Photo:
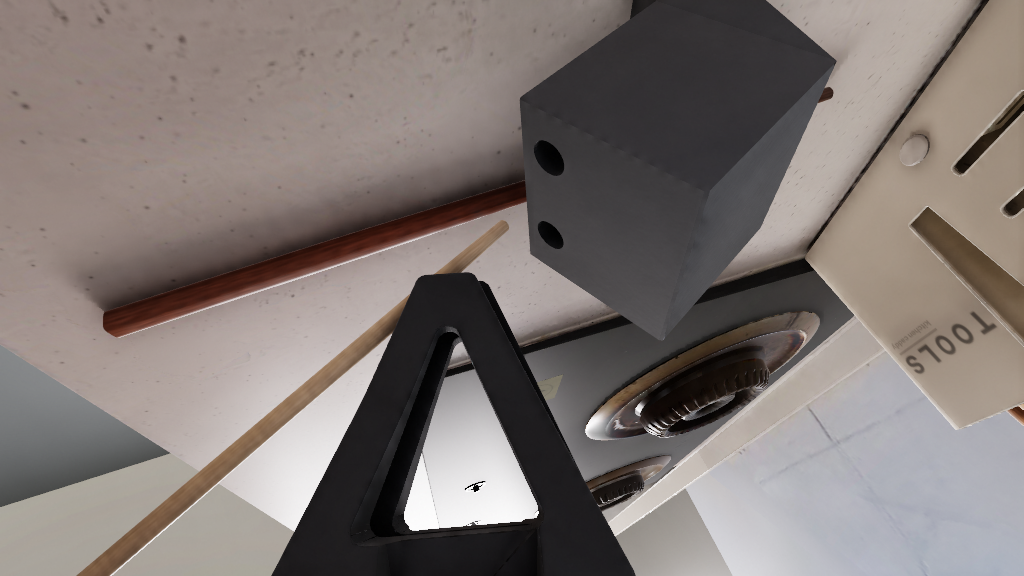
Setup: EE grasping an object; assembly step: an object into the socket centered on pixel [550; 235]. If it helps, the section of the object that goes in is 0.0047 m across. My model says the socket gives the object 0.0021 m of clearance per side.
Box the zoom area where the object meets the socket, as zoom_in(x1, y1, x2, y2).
zoom_in(420, 150, 580, 310)
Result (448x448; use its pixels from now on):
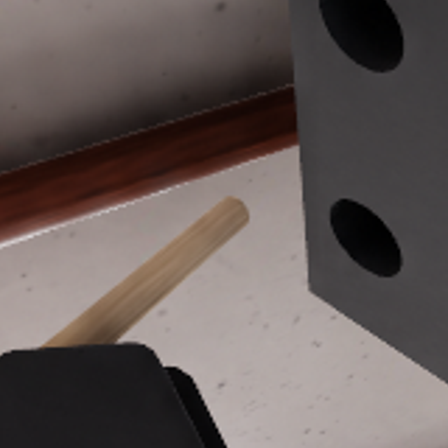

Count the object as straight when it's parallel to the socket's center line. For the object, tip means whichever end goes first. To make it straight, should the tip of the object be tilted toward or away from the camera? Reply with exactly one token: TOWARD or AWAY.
AWAY

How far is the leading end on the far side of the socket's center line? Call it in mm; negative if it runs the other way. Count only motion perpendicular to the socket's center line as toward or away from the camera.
+6

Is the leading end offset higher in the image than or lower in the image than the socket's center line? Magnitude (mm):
10 mm higher

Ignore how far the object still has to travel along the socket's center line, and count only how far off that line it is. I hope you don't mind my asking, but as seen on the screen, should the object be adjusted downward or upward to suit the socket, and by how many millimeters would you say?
Downward, 10 mm
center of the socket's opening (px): [365, 238]
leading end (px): [241, 206]
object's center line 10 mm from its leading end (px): [165, 271]
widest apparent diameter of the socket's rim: 95 px
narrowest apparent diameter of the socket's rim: 47 px
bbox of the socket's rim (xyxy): [329, 199, 401, 277]
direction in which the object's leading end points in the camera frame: [0.72, -0.65, 0.25]
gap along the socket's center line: 5 mm
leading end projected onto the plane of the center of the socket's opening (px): [273, 179]
